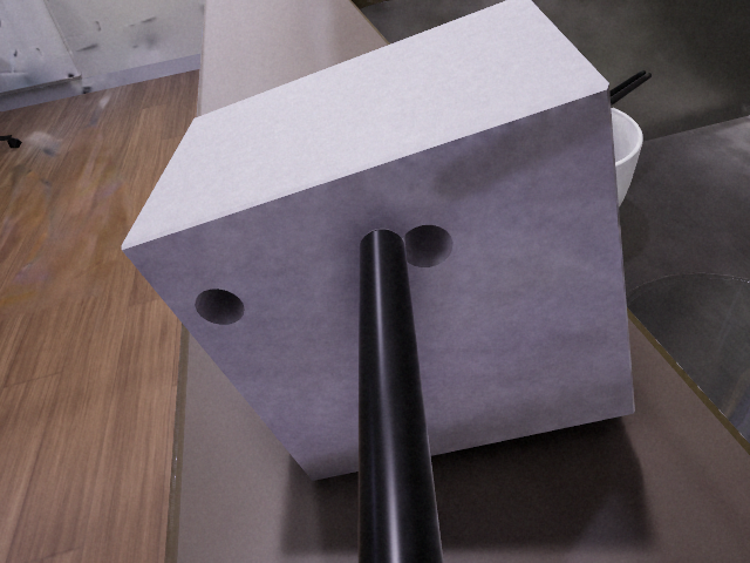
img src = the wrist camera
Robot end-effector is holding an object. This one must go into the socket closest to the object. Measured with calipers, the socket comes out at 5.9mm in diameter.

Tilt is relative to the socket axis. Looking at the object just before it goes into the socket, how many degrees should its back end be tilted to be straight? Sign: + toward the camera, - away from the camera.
+3°
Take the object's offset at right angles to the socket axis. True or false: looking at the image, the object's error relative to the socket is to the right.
False
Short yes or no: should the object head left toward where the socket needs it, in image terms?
No
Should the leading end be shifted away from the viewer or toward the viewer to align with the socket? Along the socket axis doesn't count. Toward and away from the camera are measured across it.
Away
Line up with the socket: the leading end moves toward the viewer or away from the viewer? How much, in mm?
4 mm away
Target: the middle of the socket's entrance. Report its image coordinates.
[426, 246]
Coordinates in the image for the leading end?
[381, 242]
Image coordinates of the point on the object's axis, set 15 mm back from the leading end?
[388, 359]
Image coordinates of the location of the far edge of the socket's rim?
[427, 267]
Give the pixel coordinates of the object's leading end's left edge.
[358, 244]
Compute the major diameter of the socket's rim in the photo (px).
53
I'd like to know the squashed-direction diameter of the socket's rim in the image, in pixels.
42
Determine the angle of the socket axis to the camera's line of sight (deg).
37
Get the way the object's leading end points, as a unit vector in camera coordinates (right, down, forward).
[-0.03, -0.68, 0.74]
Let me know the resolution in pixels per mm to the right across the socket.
9.0
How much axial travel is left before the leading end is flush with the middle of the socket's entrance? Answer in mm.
4 mm
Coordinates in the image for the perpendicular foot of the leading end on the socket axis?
[430, 271]
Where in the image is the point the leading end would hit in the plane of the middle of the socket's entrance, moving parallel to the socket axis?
[380, 217]
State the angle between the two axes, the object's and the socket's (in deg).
3
